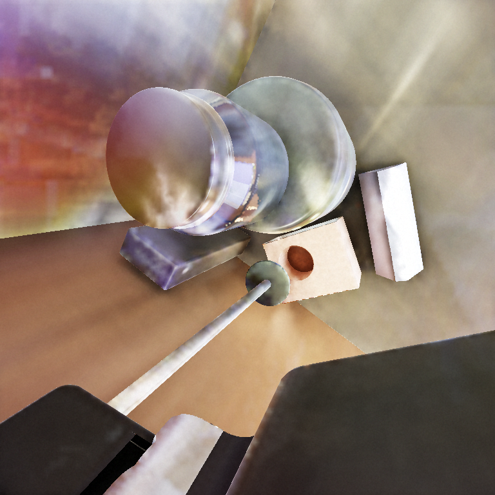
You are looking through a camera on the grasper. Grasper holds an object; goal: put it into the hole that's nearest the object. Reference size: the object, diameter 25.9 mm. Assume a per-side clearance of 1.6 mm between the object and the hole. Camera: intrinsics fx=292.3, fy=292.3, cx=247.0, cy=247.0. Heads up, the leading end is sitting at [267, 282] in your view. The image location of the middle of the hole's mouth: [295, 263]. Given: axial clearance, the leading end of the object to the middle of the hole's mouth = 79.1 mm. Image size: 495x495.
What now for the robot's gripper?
Move the object 4 mm left and 8 mm toward the bottom of the picture. Then slide it straight in.
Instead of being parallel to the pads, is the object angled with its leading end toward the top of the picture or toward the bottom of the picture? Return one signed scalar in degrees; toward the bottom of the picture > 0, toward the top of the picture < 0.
+1
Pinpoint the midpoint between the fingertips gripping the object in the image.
[12, 446]
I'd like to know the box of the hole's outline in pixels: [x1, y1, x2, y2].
[278, 245, 313, 280]
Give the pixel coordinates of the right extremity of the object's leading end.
[290, 285]
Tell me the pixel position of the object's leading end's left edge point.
[246, 280]
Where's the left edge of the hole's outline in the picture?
[278, 261]
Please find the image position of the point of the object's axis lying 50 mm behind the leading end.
[226, 317]
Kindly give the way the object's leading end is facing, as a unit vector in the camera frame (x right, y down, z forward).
[0.40, -0.17, 0.90]
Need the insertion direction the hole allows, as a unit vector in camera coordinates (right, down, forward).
[0.39, -0.18, 0.90]
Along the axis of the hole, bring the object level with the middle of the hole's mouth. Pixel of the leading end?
[300, 254]
